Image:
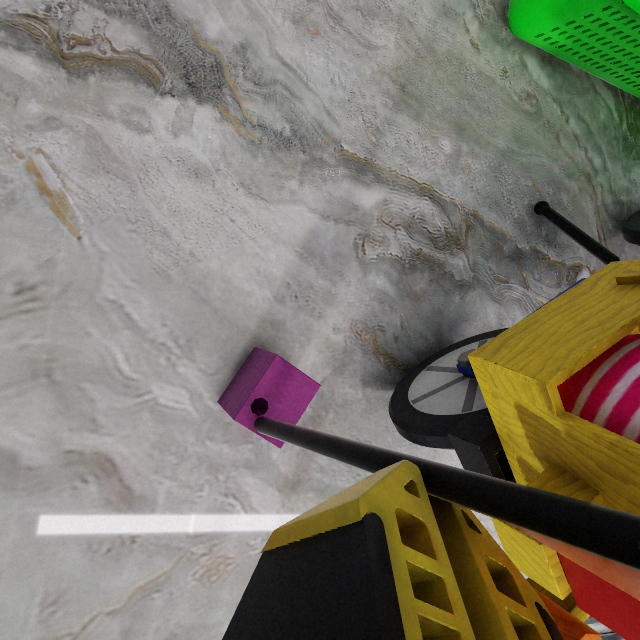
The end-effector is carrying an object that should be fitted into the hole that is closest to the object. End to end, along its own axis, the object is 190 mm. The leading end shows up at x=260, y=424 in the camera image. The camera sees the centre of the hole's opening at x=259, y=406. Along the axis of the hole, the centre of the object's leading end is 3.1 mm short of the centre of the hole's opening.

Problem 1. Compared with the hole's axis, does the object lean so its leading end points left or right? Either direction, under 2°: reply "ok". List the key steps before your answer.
Leading end at x=260, y=424
50 mm back along its center line: x=299, y=436
If it were straight, that would be at x=291, y=452
The difference has a component of 8.6 px right
At about 2.22 px/mm, that's 8.6 / 2.22 = 3.9 mm
Its tail end leans asin(3.9 / 50) = 4° that way, so its leading end points left
Answer: Left
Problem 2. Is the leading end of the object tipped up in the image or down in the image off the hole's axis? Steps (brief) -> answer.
Leading end at x=260, y=424
50 mm back along its center line: x=299, y=436
If it were straight, that would be at x=291, y=452
The difference has a component of 14.4 px up in the image
At about 2.32 px/mm, that's 14.4 / 2.32 = 6.2 mm
Its tail end leans asin(6.2 / 50) = 7° that way, so its leading end points down in the image
Answer: Down
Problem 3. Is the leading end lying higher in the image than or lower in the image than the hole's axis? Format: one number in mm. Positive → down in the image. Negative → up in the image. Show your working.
Leading end at x=260, y=424, hole at x=259, y=406
Gap along the axis ≈ 3.1 mm
Pushed straight in, it lands at x=258, y=422
Its miss has a component of 15.8 px down in the image
Scale that way ≈ 1.87 px/mm
Offset = 15.8 / 1.87 = 8.4 mm
Answer: 8.4
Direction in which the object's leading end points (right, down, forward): [-0.45, 0.09, 0.89]
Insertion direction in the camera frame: [-0.38, -0.03, 0.92]
